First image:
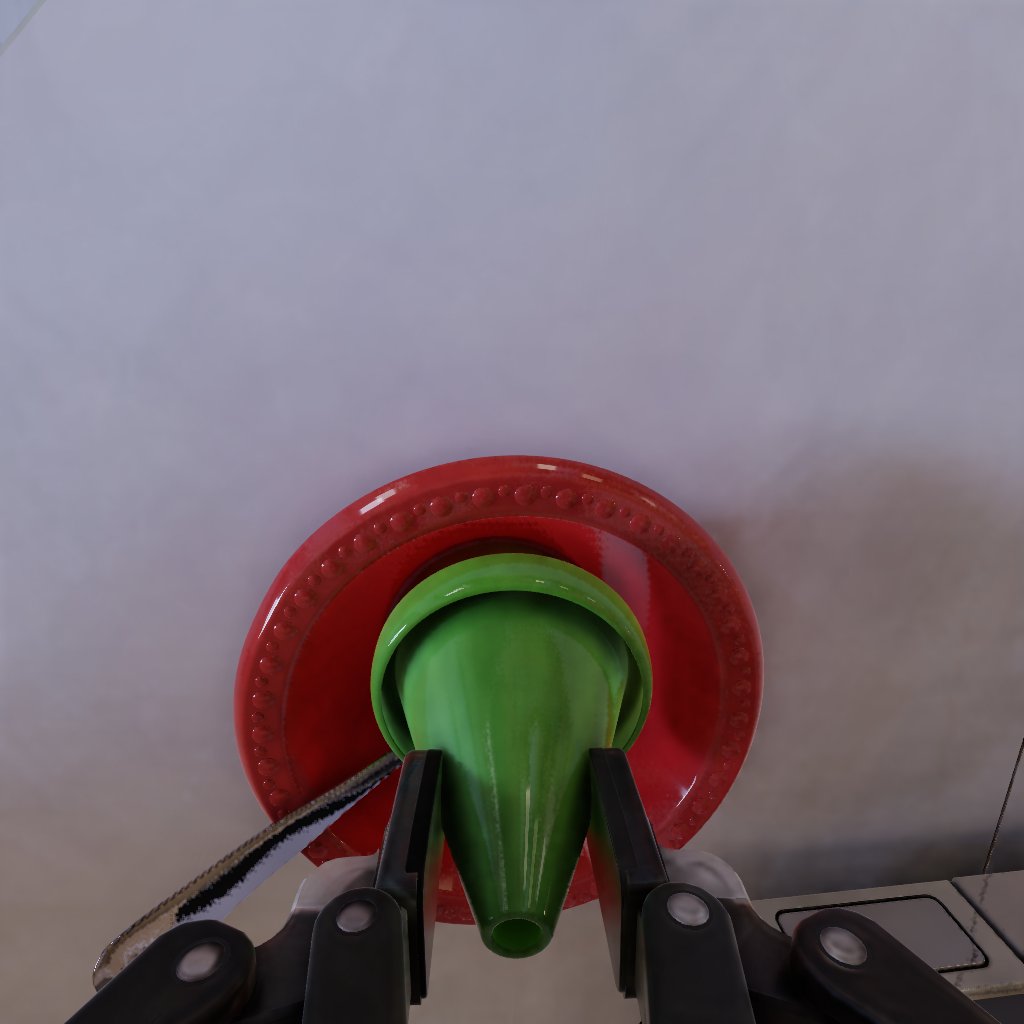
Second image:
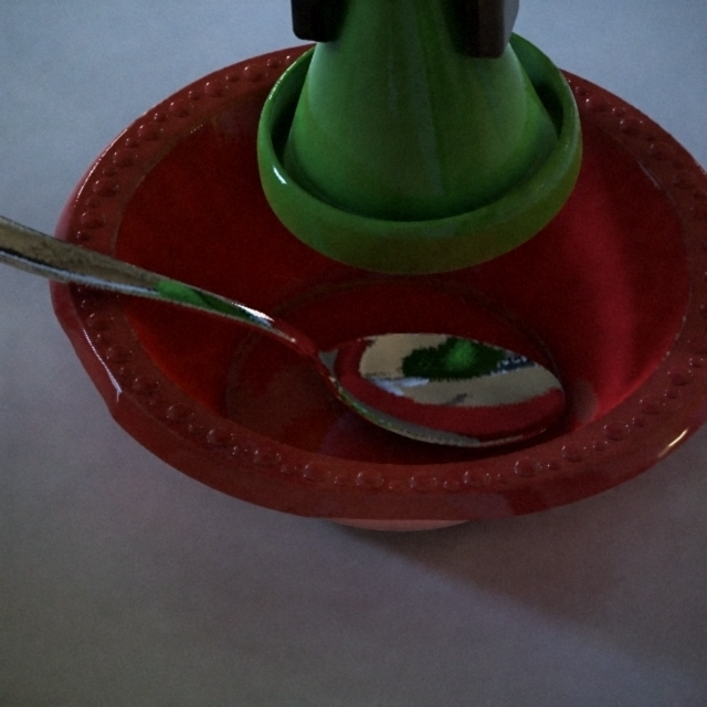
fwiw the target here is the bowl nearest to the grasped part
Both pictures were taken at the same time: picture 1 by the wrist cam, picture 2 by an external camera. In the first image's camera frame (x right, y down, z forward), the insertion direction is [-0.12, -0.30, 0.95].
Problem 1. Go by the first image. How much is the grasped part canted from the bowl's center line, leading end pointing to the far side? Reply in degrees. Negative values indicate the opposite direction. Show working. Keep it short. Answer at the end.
If it were straight, the grasped part would be seen about 32° from end-on
It's seen about 37° from end-on
Its rear end leans 37 - 32 = 5° to the far side, so its leading end points to the near side
Answer: -5

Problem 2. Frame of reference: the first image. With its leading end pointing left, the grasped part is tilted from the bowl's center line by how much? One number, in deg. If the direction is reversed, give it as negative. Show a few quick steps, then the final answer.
Leading end at (511, 670)
50 mm back along its center line: (516, 835)
If it were straight, that would be at (543, 812)
The difference has a component of 30.7 px left
At about 5.34 px/mm, that's 30.7 / 5.34 = 5.7 mm
Its rear end leans asin(5.7 / 50) = 7° that way, so its leading end points right
Answer: -7

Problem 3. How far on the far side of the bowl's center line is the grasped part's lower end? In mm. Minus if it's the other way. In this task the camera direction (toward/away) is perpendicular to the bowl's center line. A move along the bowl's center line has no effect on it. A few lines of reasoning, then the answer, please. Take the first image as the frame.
The first image: leading end at (511, 670), bowl at (512, 728)
The second image: leading end at (420, 158), bowl at (403, 246)
Let g be the gap along the axis, d the offset away from the first image's camera, and s the offset to the right in the first image
s ≈ 3.0 mm
In the first image it looks -14.1 mm out along the axis: 0.6 g + 0.8 d - 0.01 s = -14.1
In the second image it looks 19.3 mm out along the axis: 0.74 g - 0.68 d + 0.01 s = 19.3
Solving: g = 5.8 mm, d = -22.0 mm
Answer: -22.0
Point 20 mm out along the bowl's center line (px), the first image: (521, 777)
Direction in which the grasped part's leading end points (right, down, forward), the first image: [-0.02, -0.40, 0.92]
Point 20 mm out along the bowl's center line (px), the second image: (406, 175)
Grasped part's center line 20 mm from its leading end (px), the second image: (413, 92)
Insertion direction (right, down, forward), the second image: [-0.03, 0.71, 0.71]
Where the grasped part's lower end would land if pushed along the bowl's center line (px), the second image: (419, 179)
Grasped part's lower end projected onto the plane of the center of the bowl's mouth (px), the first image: (509, 658)

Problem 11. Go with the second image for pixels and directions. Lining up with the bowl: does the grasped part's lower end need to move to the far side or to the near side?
Near side

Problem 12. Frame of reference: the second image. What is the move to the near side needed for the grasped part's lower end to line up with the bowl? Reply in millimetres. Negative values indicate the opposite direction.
22.0

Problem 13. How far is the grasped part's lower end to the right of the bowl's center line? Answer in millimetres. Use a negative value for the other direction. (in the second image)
2.7

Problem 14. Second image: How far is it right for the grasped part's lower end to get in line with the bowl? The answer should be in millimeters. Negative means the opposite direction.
-2.7
